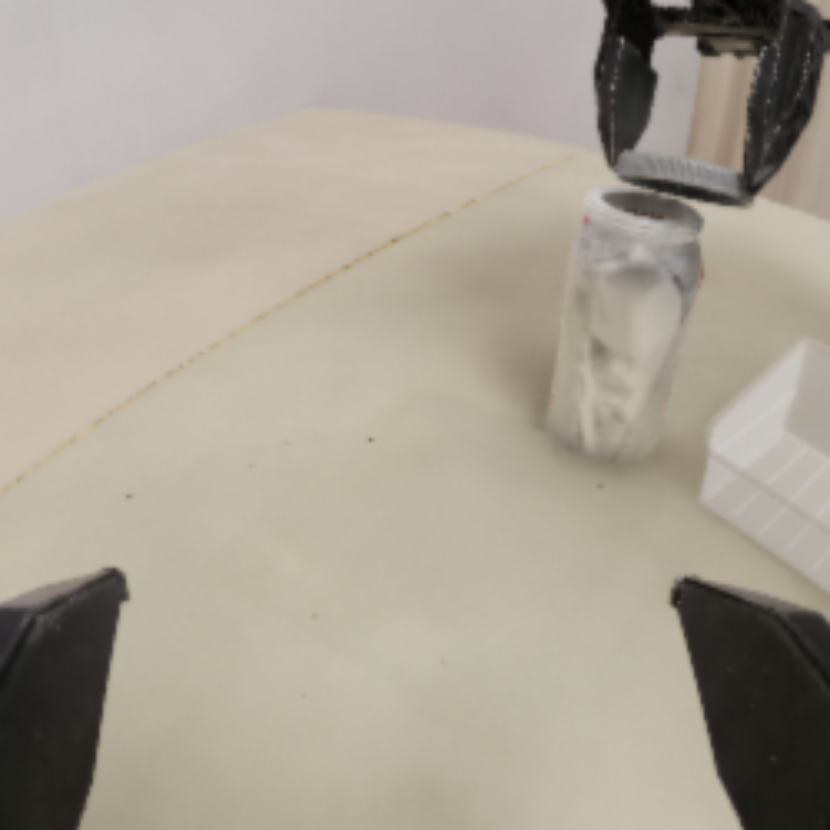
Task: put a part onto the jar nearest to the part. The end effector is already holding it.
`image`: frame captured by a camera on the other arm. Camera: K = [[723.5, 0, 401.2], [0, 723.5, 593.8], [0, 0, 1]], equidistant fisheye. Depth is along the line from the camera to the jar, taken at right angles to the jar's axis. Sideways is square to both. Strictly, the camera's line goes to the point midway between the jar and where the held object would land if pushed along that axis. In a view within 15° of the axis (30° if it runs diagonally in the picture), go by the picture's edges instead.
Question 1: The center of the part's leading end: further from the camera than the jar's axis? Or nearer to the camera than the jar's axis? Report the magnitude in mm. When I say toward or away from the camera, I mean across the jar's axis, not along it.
Hard to tell from this view: somewhere between 20.0 mm nearer and 0.0 mm. A closer look or another angle would help.
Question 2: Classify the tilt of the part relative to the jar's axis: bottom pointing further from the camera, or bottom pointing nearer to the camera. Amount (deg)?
20° nearer
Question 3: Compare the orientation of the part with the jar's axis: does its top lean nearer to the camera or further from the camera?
Further
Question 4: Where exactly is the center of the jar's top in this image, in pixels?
(645, 203)
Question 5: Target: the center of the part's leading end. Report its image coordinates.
(684, 191)
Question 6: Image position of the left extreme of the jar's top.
(588, 191)
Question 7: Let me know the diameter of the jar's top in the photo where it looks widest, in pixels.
117
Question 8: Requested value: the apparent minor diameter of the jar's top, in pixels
30
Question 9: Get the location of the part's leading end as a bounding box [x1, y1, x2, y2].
[615, 175, 753, 208]
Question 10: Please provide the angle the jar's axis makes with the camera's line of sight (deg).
74
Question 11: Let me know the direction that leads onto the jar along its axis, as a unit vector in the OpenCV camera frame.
[-0.01, 0.66, 0.75]
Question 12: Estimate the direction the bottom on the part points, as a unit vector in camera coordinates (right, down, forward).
[-0.11, 0.87, 0.49]
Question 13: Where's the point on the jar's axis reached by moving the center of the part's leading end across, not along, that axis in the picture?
(650, 178)
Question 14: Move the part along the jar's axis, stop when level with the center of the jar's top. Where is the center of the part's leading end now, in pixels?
(679, 217)
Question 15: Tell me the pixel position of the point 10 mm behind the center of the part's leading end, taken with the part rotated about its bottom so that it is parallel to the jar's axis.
(689, 166)
